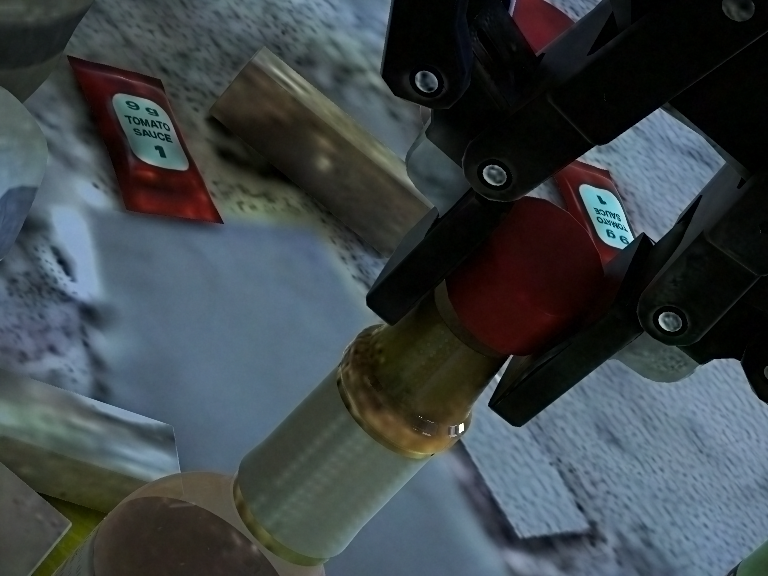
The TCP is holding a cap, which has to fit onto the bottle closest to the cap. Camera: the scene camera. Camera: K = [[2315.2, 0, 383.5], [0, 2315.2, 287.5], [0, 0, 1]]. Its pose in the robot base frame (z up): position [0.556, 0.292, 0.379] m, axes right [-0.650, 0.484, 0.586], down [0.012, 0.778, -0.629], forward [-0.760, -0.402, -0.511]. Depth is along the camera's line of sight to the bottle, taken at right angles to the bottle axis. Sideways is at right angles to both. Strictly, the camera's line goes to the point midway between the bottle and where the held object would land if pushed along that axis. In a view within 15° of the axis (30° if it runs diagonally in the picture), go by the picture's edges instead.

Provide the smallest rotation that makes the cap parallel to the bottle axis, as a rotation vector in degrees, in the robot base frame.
[9, -12, 0]
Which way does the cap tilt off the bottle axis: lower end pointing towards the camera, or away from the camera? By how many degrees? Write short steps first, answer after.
If it were straight, the cap would be seen about 61° from end-on
It's seen about 46° from end-on
Its upper end leans 61 - 46 = 15° towards the camera, so its lower end points away from the camera
Answer: 15 degrees away
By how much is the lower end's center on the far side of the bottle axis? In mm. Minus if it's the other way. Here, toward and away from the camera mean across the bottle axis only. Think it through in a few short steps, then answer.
Lower end at [501, 296], bottle at [474, 318]
Gap along the axis ≈ 8.0 mm
Pushed straight on, it lands at [474, 324]
Its miss has a component of 5.2 px towards the camera
Scale that way ≈ 2.82 px/mm
Offset = 5.2 / 2.82 = 1.8 mm
Answer: -1.8
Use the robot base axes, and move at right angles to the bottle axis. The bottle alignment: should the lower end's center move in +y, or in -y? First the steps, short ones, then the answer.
Move right ≈ -0.7 mm, along [-0.43, 0.90, 0.00]
Move away from the camera ≈ 1.8 mm, along [-0.90, -0.43, 0.00]
y: -0.7 × 0.9 + 1.8 × -0.43 = -1.4 mm
Answer: -y
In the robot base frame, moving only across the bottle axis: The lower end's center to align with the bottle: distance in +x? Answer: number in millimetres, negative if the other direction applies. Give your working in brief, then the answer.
Move right ≈ -0.7 mm, along [-0.43, 0.90, 0.00]
Move away from the camera ≈ 1.8 mm, along [-0.90, -0.43, 0.00]
x: -0.7 × -0.43 + 1.8 × -0.9 = -1.3 mm
Answer: -1.3
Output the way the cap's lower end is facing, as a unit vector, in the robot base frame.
[-0.21, -0.16, -0.97]
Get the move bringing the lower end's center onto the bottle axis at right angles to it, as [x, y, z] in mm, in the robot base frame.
[-1.3, -1.4, 0.0]
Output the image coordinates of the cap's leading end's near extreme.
[467, 330]
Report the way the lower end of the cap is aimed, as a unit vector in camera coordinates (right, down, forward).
[-0.51, 0.48, 0.72]
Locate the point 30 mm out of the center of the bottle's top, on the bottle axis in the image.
[581, 208]
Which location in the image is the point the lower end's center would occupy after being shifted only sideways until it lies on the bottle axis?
[502, 290]
